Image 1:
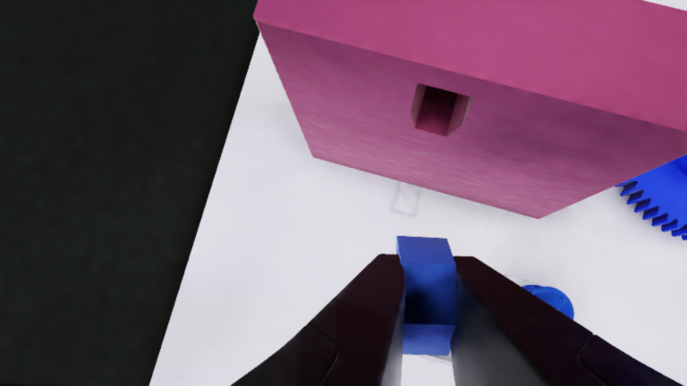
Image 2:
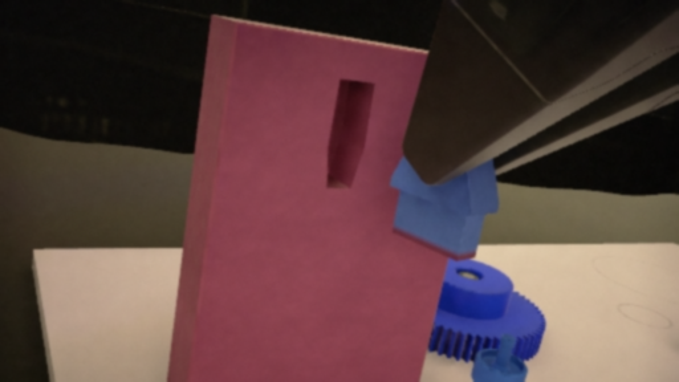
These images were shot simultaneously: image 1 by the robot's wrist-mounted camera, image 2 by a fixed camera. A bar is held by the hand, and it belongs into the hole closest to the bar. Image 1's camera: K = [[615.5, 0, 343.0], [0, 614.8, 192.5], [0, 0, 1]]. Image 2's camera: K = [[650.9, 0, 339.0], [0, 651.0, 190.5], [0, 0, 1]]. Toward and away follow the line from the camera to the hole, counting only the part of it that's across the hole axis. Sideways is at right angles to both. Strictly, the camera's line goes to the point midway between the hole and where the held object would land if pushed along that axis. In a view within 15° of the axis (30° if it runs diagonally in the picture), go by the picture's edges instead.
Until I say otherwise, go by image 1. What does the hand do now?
Tilt the bar's tail end 14.9° left, pivoting on its leading end. Move the bar 3.1 mm left and 2.7 mm toward the camera. Then slide it straight in.
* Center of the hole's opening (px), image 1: (437, 113)
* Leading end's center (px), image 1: (422, 235)
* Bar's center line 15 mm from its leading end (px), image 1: (422, 318)
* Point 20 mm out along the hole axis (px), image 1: (409, 216)
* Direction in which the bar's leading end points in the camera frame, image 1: [0.02, -0.98, 0.19]
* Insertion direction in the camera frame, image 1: [0.28, -0.95, 0.14]
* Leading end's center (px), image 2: (406, 172)
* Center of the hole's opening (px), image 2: (348, 135)
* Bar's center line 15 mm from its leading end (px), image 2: (460, 191)
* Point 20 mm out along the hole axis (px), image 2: (390, 157)
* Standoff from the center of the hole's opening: 22.4 mm
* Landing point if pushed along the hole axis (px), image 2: (358, 146)
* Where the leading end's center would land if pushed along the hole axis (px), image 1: (452, 122)
